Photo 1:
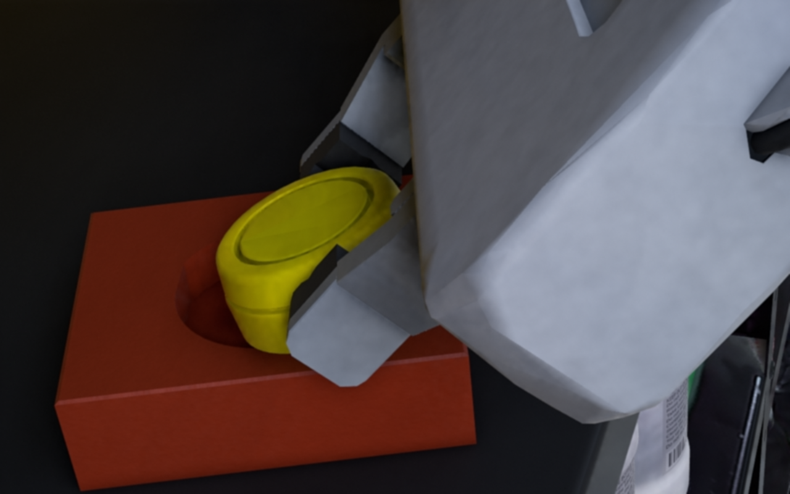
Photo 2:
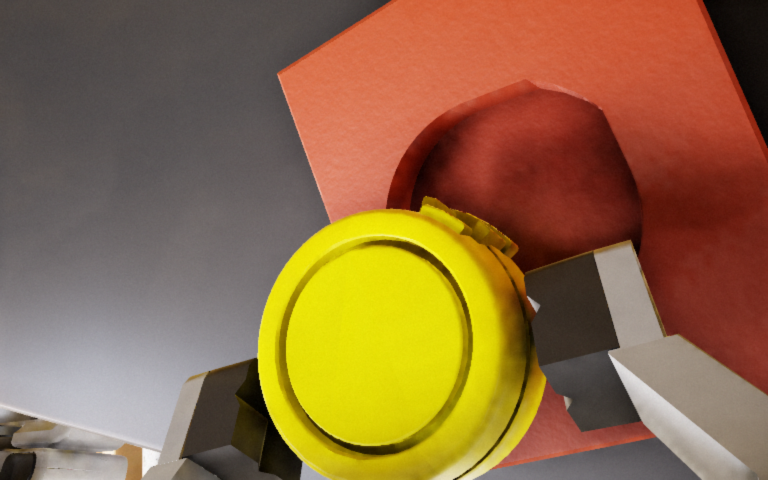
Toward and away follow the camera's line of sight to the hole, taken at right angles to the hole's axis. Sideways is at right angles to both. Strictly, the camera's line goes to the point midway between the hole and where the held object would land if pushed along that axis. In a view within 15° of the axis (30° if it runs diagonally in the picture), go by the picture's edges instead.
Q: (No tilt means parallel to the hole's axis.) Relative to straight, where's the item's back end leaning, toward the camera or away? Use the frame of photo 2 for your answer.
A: It's leaning toward the camera.
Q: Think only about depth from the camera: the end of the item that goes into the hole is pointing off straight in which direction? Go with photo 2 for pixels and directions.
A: Away from the camera
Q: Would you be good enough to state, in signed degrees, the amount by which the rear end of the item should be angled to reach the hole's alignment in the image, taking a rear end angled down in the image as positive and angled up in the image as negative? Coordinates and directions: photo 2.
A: +15.9°
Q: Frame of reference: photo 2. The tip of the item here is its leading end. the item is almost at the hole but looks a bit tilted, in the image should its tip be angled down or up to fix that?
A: its tip should be angled up.
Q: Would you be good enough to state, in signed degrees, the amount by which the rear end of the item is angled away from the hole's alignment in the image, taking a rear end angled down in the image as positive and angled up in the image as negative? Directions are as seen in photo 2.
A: -15.9°
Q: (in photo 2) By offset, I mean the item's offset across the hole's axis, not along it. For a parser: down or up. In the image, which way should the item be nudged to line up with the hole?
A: up
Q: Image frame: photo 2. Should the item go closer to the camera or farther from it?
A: Closer
